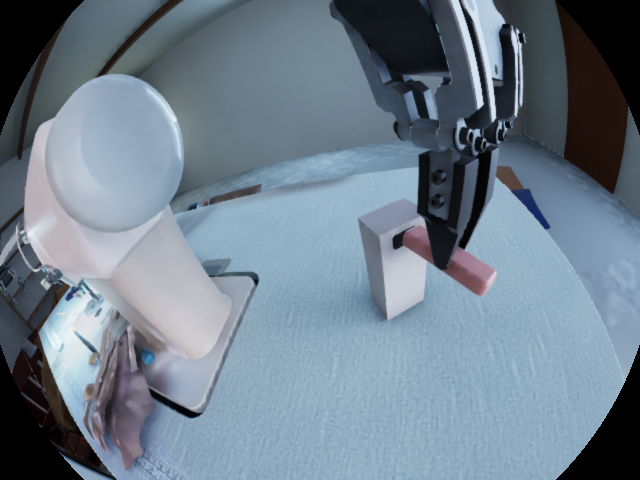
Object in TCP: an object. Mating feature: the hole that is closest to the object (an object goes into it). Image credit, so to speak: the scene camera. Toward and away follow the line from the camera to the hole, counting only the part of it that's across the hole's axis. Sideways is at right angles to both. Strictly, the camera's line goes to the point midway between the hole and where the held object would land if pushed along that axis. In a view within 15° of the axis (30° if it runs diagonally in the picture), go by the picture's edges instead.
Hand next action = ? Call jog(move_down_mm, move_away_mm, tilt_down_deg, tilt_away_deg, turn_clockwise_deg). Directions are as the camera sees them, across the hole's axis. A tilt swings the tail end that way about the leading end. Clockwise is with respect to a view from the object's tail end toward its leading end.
jog(3.9, 0.3, 6, -10, -11)
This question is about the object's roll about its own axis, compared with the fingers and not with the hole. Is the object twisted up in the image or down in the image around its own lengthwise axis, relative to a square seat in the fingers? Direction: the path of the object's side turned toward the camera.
Up
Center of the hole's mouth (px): x=404, y=237
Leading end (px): x=409, y=233
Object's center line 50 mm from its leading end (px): x=479, y=277
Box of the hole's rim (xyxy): [392, 224, 416, 251]
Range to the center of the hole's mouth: 14.5 cm
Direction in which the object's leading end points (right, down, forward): [-0.52, -0.46, 0.72]
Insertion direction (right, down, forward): [-0.34, -0.48, 0.81]
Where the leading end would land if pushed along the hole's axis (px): x=408, y=232
